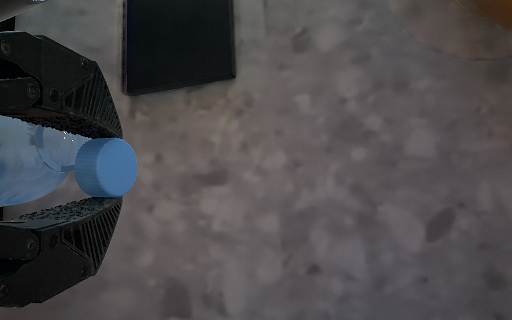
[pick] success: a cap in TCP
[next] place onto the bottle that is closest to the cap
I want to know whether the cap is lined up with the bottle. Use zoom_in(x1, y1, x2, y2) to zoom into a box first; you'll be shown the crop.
zoom_in(0, 70, 190, 260)
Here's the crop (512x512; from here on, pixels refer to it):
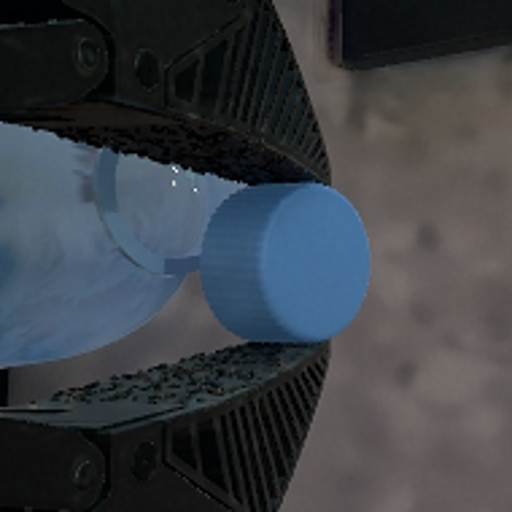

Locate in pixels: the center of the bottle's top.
[213, 186]

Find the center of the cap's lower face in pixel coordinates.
[263, 263]

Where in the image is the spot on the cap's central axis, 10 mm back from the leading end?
[304, 262]

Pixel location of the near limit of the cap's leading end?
[199, 275]

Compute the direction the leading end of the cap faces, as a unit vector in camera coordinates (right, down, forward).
[-0.94, 0.02, 0.34]

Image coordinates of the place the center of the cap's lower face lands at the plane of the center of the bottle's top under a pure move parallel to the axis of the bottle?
[240, 266]

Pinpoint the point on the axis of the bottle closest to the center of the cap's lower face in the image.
[236, 183]

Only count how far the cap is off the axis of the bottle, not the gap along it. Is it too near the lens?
No

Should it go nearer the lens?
Yes

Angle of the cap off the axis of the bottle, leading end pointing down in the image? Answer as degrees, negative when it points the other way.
-5

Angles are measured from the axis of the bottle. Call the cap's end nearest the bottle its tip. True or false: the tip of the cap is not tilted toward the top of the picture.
False

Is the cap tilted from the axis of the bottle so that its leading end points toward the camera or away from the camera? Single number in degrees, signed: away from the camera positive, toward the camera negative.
5

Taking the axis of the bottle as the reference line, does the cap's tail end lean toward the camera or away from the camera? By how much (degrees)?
Toward, 5 degrees
